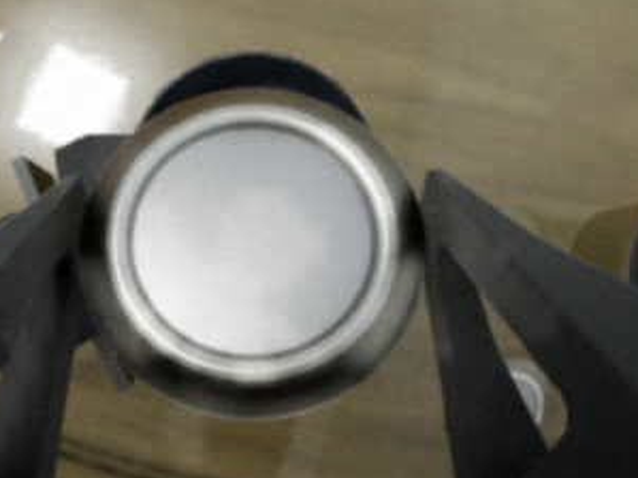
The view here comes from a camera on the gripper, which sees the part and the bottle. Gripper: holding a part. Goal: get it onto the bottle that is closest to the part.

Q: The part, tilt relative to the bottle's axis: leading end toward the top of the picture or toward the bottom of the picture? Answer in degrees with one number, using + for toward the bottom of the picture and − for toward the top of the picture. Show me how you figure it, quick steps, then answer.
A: Leading end at (252, 251)
10 mm back along its center line: (252, 239)
If it were straight, that would be at (251, 255)
The difference has a component of 16.2 px toward the top of the picture
At about 5.69 px/mm, that's 16.2 / 5.69 = 2.8 mm
Its rear end leans asin(2.8 / 10) = 16° that way, so its leading end points toward the bottom of the picture
Answer: 16
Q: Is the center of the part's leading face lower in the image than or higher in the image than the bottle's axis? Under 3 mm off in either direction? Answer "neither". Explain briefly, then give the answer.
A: Leading end at (252, 251), bottle at (252, 173)
Gap along the axis ≈ 25.0 mm
Pushed straight on, it lands at (254, 243)
Its miss has a component of 70.2 px toward the bottom of the picture
Scale that way ≈ 4.31 px/mm
Offset = 70.2 / 4.31 = 16.3 mm
Answer: Lower
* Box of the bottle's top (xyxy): [126, 50, 379, 299]
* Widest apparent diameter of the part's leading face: 336 px
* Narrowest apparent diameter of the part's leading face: 318 px
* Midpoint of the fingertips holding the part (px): (252, 203)
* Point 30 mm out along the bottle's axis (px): (250, 164)
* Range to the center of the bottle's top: 14.1 cm
